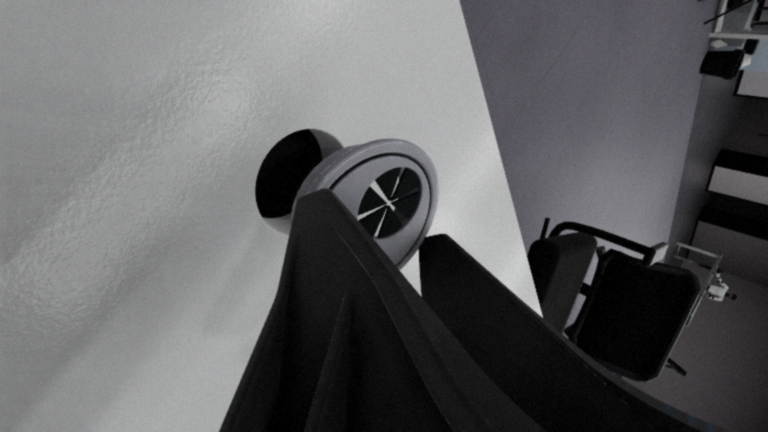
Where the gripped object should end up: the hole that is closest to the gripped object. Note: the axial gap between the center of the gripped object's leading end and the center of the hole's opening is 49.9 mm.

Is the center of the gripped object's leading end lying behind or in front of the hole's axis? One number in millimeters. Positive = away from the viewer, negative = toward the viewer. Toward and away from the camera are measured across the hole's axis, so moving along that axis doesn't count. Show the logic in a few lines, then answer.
Leading end at (350, 206), hole at (307, 184)
Gap along the axis ≈ 49.9 mm
Pushed straight in, it lands at (278, 169)
Its miss has a component of 32.0 px toward the viewer
Scale that way ≈ 1.81 px/mm
Offset = 32.0 / 1.81 = 17.7 mm
Final answer: -17.7
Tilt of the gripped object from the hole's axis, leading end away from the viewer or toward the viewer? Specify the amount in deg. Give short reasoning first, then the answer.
If it were straight, the gripped object would be seen about 45° from end-on
It's seen about 45° from end-on
Its back end leans 45 - 45 = 0°
Final answer: 0°
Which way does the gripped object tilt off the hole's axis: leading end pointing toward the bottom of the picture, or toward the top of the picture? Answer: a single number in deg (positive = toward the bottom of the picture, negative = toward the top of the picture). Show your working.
Leading end at (350, 206)
10 mm back along its center line: (366, 219)
If it were straight, that would be at (368, 216)
The difference has a component of 4.1 px toward the bottom of the picture
At about 2.91 px/mm, that's 4.1 / 2.91 = 1.4 mm
Its back end leans asin(1.4 / 10) = 8° that way, so its leading end points toward the top of the picture
Final answer: -8
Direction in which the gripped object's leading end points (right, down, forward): [-0.61, -0.46, 0.65]
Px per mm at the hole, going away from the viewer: 1.7
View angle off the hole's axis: 38°
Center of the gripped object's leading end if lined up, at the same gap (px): (378, 221)
